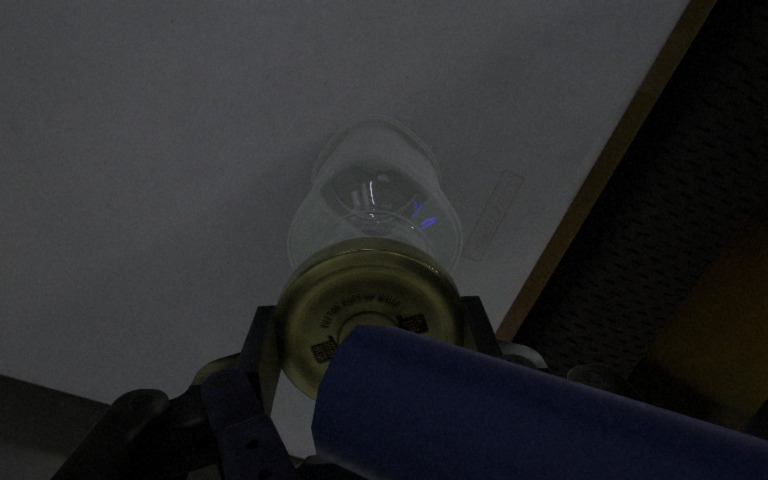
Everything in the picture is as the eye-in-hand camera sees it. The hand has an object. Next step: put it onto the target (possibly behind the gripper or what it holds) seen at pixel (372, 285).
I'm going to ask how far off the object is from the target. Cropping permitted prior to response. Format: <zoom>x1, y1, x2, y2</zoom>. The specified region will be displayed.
<zoom>150, 110, 460, 420</zoom>
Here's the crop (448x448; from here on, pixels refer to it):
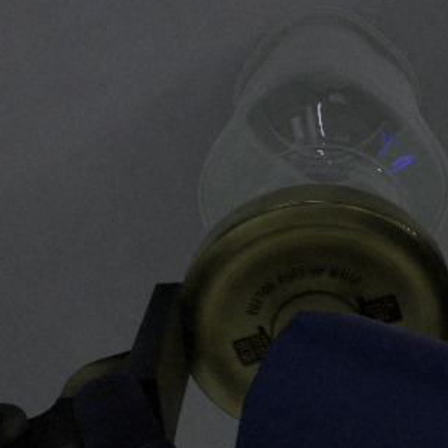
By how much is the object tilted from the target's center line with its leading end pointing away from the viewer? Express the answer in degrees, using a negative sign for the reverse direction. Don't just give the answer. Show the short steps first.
If it were straight, the object would be seen about 34° from end-on
It's seen about 32° from end-on
Its tail end leans 34 - 32 = 2° toward the viewer, so its leading end points away from the viewer
Answer: 2
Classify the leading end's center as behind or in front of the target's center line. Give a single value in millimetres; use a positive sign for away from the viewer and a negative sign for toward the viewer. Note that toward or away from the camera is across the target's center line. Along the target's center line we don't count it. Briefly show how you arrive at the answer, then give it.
Leading end at (318, 305), target at (321, 254)
Gap along the axis ≈ 42.1 mm
Pushed straight on, it lands at (319, 226)
Its miss has a component of 27.7 px toward the viewer
Scale that way ≈ 2.95 px/mm
Offset = 27.7 / 2.95 = 9.4 mm
Answer: -9.4
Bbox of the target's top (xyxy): [228, 168, 415, 331]
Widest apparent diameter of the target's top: 188 px
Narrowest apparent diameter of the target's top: 163 px
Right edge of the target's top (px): (416, 255)
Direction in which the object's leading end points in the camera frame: [-0.03, -0.39, 0.92]
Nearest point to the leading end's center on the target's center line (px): (319, 337)
